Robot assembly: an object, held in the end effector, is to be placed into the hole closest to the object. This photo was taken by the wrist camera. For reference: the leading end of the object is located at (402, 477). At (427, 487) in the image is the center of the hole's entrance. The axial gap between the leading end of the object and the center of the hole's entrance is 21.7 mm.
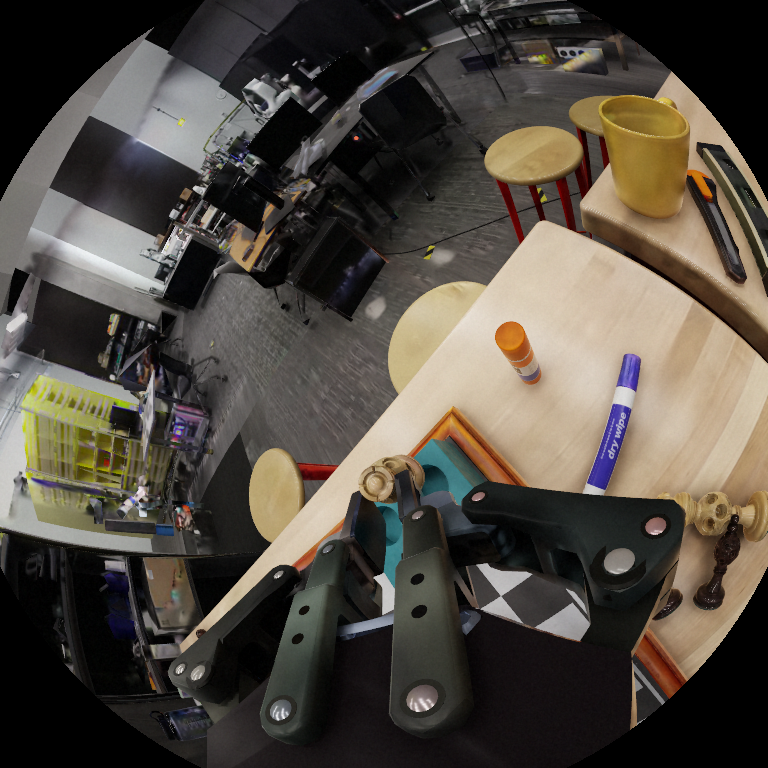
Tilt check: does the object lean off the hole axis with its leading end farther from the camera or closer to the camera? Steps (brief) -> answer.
If it were straight, the object would be seen about 33° from end-on
It's seen about 9° from end-on
Its rear end leans 33 - 9 = 24° closer to the camera, so its leading end points farther from the camera
Answer: Farther

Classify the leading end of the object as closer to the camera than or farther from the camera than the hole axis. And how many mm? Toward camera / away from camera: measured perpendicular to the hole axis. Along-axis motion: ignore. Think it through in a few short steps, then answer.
Leading end at (402, 477), hole at (427, 487)
Gap along the axis ≈ 21.7 mm
Pushed straight in, it lands at (418, 477)
Its miss has a component of 8.9 px farther from the camera
Scale that way ≈ 1.22 px/mm
Offset = 8.9 / 1.22 = 7.3 mm
Answer: Farther, 7.3 mm

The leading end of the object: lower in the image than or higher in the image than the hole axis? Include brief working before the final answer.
Leading end at (402, 477), hole at (427, 487)
Gap along the axis ≈ 21.7 mm
Pushed straight in, it lands at (418, 477)
Its miss has a component of 10.2 px up in the image
Scale that way ≈ 1.37 px/mm
Offset = 10.2 / 1.37 = 7.4 mm
Answer: Higher

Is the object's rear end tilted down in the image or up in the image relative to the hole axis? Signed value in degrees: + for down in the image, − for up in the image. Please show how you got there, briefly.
Leading end at (402, 477)
50 mm back along its center line: (386, 479)
If it were straight, that would be at (350, 475)
The difference has a component of 4.2 px down in the image
At about 1.92 px/mm, that's 4.2 / 1.92 = 2.2 mm
Its rear end leans asin(2.2 / 50) = 3° that way, so its leading end points up in the image
Answer: 3
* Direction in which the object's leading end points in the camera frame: [0.21, 0.28, 0.94]
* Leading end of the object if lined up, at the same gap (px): (411, 488)
